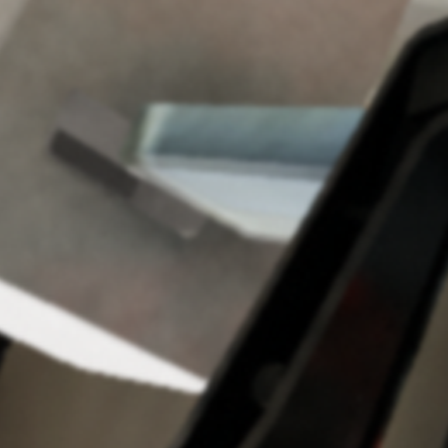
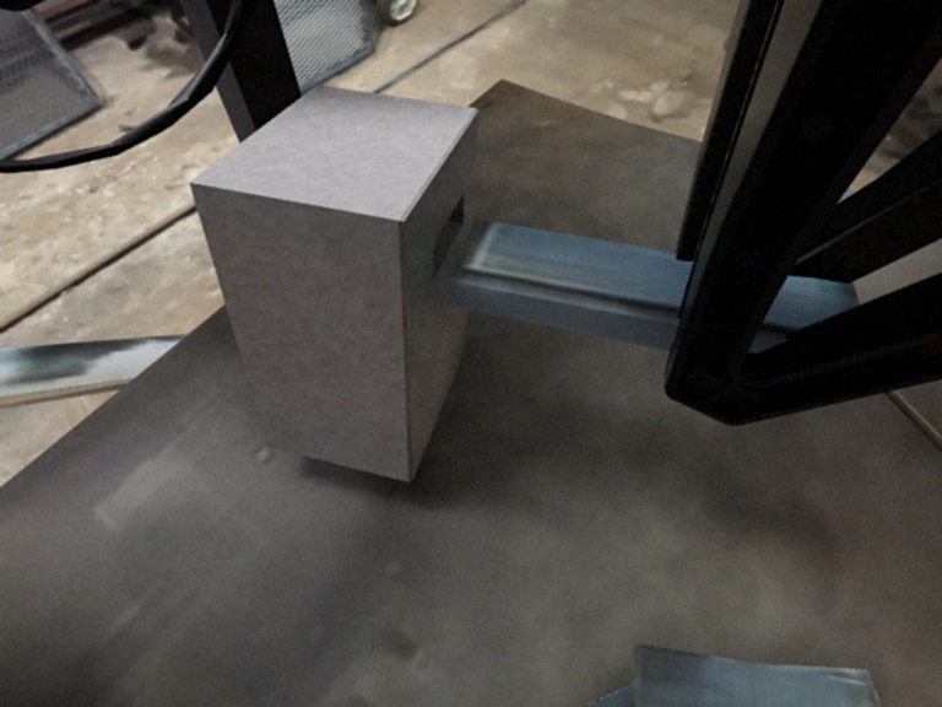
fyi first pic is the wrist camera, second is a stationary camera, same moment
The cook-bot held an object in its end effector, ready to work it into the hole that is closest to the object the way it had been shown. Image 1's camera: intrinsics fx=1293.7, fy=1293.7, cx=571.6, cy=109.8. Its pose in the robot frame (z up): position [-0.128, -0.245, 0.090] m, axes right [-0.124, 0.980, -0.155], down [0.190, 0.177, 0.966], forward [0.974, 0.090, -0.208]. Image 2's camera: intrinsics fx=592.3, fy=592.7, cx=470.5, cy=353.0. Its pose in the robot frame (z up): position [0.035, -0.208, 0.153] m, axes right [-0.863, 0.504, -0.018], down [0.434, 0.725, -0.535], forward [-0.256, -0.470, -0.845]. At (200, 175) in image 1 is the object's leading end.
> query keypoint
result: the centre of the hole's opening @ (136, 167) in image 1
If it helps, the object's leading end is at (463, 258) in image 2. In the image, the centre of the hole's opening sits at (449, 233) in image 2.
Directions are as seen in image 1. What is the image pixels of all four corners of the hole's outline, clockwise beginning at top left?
(73, 86), (222, 181), (194, 242), (38, 151)
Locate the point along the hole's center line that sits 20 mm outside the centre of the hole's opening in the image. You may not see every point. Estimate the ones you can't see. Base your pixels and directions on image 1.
(265, 171)
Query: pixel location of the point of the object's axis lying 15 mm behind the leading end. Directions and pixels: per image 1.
(299, 184)
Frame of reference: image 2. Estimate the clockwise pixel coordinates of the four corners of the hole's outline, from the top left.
(464, 190), (462, 223), (433, 280), (433, 245)
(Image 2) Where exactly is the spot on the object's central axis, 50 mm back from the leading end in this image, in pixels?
(767, 314)
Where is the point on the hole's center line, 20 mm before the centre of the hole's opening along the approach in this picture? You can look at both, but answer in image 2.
(560, 254)
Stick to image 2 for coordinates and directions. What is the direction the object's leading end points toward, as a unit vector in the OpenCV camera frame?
[-0.96, -0.21, 0.18]
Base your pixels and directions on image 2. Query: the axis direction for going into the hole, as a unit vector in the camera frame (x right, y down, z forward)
[-0.97, -0.21, 0.15]
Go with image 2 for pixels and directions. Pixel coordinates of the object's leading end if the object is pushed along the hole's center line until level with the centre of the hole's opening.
(441, 254)
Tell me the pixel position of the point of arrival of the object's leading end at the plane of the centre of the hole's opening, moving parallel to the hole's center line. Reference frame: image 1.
(177, 174)
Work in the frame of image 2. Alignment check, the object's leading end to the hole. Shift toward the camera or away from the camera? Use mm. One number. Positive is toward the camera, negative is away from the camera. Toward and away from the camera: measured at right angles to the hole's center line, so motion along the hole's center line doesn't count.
-2.9
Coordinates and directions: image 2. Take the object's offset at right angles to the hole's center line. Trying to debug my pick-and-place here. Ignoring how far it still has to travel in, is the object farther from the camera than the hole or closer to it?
Closer
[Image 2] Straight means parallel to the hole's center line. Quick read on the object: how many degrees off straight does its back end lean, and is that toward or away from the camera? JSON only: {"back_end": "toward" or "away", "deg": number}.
{"back_end": "toward", "deg": 2}
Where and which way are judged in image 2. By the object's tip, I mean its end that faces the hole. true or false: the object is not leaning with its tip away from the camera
false
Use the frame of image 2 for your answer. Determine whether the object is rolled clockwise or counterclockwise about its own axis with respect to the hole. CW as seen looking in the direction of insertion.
Counterclockwise
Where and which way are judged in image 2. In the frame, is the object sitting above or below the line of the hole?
Below
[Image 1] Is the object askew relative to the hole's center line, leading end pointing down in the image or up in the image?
Up
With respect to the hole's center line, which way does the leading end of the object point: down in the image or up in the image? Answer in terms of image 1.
Up
